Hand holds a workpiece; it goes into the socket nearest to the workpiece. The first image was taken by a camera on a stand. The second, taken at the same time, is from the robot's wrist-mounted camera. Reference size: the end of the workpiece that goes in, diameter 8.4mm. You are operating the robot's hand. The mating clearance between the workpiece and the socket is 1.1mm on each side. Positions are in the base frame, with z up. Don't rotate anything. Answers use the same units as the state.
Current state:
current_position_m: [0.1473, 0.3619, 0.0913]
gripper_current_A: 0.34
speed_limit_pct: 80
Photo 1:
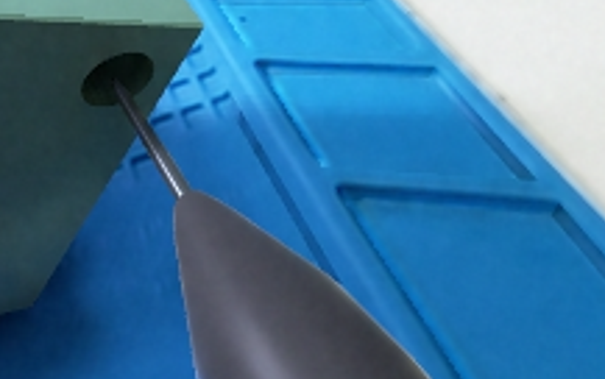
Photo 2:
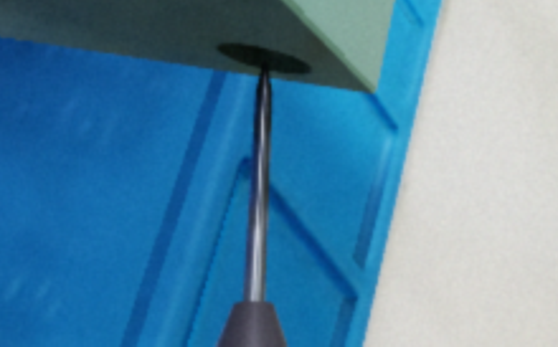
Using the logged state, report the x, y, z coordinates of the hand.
[0.1473, 0.3619, 0.0913]
